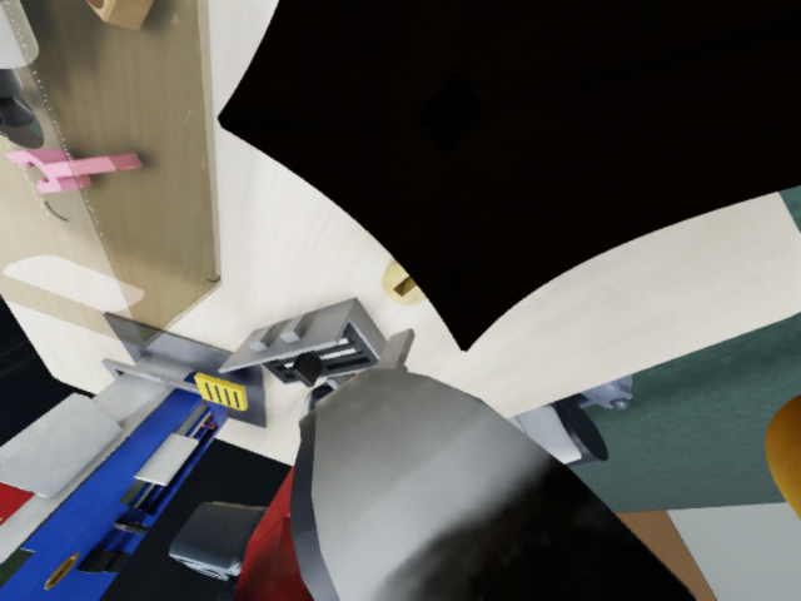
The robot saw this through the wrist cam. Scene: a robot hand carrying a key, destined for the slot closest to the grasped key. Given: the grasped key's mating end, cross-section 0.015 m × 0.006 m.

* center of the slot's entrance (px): x=406, y=285
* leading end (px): x=404, y=331
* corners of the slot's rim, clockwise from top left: x=392, y=289, x=412, y=272, x=421, y=281, x=401, y=297
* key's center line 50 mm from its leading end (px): x=351, y=453
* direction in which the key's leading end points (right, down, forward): [0.31, -0.59, 0.75]
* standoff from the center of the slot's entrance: 3.79 cm
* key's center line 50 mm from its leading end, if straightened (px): x=381, y=461
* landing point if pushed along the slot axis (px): x=412, y=284
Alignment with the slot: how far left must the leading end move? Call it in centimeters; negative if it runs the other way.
0.32
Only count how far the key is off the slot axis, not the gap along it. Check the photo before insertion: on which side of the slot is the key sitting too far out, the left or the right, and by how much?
The right, 3.2 mm
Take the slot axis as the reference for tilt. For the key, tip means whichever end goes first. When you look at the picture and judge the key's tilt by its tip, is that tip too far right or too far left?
The tip is too far right.
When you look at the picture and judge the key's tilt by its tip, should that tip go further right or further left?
The tip should go further left.
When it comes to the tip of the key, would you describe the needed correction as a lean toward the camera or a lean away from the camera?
Away
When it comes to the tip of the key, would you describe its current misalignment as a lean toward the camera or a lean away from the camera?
Toward
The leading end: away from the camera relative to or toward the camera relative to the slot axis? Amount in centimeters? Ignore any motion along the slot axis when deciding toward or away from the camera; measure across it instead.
toward, 0.16 cm
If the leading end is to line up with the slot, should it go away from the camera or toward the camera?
away
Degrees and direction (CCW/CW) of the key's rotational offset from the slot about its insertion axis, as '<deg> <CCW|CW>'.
8.1 CW
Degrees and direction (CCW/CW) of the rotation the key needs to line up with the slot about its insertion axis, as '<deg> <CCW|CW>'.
8.1 CCW
